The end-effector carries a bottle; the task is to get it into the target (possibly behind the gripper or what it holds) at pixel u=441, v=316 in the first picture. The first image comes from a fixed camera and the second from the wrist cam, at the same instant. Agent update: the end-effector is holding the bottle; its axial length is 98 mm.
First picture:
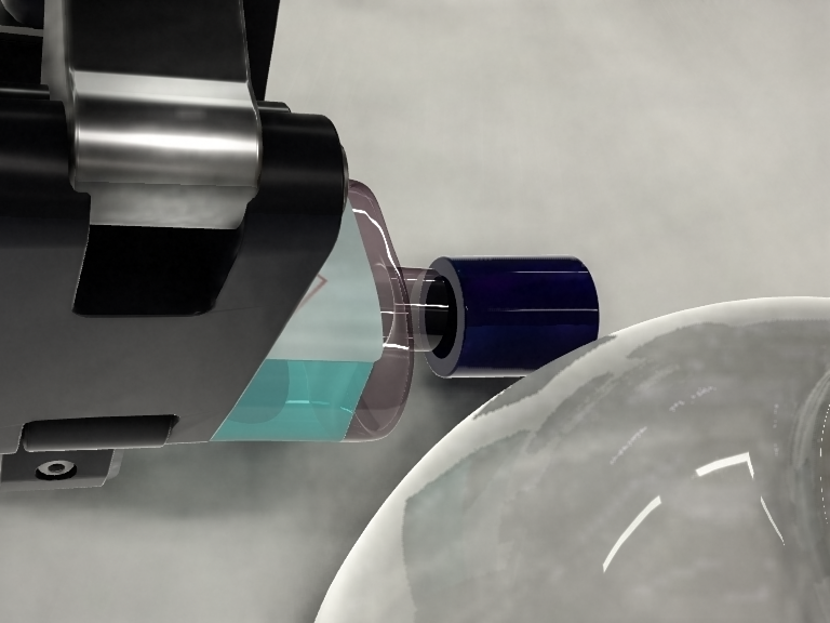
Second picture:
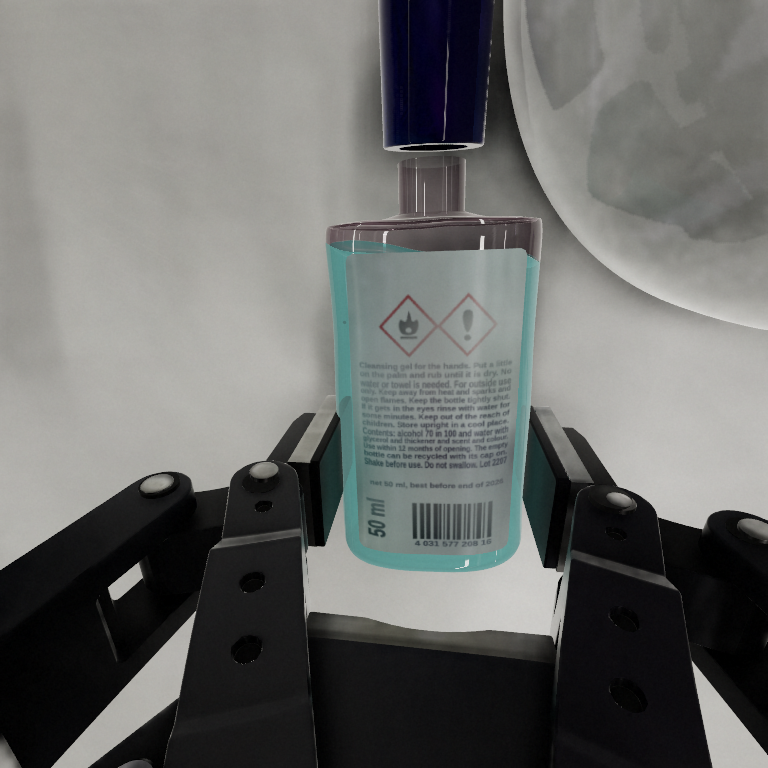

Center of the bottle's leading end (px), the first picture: (427, 309)
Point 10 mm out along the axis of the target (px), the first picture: (390, 318)
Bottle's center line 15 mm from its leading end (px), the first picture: (352, 306)
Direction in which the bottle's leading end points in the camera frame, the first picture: [0.89, 0.04, 0.46]
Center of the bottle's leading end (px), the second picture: (431, 162)
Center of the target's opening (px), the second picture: (433, 147)
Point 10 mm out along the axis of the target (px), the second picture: (432, 195)
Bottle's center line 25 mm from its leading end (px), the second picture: (431, 278)
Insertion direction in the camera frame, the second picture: [-0.04, -0.92, -0.39]
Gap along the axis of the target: 0.3 cm
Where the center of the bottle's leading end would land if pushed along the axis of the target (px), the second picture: (431, 146)
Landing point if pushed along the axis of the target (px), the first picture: (444, 309)
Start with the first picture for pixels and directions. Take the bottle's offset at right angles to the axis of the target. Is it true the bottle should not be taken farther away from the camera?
No
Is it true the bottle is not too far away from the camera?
Yes
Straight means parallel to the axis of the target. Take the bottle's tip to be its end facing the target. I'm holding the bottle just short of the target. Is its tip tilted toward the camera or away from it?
Away from the camera.
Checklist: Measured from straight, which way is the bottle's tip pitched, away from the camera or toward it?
The tip is pitched 4° away from the camera.
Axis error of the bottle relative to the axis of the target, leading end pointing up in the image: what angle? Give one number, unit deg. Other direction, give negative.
-3
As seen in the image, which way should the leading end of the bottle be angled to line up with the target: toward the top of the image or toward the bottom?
top
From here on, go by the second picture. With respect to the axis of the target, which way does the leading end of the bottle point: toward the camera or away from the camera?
Away
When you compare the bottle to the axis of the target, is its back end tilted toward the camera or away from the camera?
Toward
